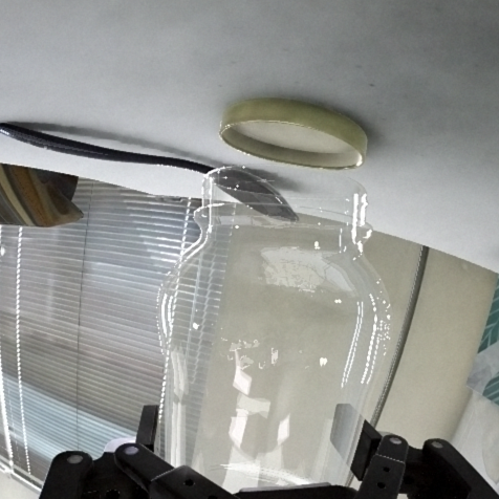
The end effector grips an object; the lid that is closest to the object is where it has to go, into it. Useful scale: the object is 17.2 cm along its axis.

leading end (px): [285, 183]
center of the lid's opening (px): [292, 148]
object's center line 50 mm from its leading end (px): [276, 317]
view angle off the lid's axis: 73 degrees
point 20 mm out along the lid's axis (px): [285, 188]
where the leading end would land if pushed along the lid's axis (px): [293, 125]
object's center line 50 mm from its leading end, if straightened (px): [261, 314]
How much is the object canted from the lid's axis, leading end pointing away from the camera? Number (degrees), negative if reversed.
+1
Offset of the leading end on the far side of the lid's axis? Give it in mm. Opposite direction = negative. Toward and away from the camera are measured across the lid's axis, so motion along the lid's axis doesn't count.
-30
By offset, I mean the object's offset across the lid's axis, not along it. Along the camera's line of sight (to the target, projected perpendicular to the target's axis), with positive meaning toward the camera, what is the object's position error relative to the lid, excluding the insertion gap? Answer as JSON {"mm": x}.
{"mm": 30}
